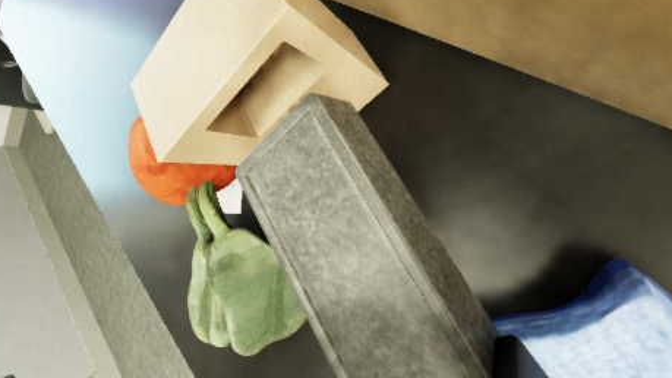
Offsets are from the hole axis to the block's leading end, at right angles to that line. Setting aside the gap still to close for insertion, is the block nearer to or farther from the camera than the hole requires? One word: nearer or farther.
nearer

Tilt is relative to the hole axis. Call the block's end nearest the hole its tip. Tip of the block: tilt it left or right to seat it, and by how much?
Right by 1.6°

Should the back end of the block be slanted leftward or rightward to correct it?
It should be slanted leftward.

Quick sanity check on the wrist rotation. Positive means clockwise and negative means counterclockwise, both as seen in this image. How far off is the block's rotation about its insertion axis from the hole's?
-3.4°

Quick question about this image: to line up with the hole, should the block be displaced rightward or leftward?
It should be displaced leftward.

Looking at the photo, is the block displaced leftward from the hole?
No

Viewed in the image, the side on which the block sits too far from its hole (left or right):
Right

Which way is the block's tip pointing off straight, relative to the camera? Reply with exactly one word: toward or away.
toward

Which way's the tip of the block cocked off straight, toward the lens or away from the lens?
Toward

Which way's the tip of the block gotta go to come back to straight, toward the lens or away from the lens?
Away
